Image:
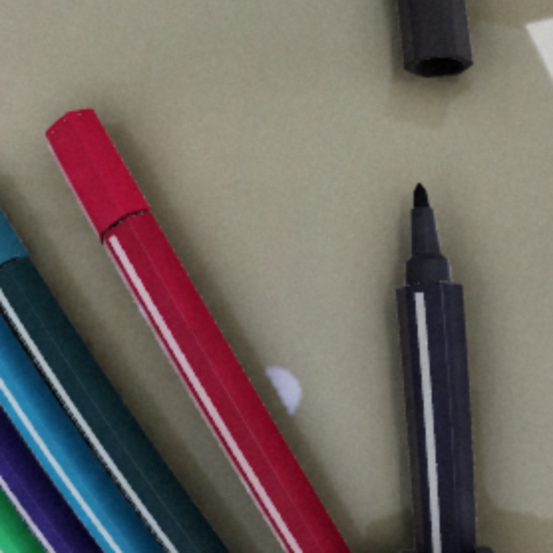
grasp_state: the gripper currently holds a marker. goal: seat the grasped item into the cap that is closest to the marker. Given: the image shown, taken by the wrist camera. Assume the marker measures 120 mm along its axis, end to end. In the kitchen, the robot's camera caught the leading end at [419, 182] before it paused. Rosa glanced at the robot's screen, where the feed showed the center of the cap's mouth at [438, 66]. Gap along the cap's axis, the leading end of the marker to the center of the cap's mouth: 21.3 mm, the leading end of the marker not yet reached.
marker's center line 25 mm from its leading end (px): [432, 329]
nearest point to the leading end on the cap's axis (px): [450, 181]
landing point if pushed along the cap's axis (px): [408, 68]
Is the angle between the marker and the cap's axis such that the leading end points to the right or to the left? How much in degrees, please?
1° left
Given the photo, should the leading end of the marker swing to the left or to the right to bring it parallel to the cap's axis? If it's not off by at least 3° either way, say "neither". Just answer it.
neither
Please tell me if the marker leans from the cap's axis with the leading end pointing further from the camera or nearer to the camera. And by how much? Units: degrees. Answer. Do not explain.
1° further
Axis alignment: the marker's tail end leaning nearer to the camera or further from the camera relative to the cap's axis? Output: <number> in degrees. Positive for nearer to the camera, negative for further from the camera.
+1
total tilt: 2°
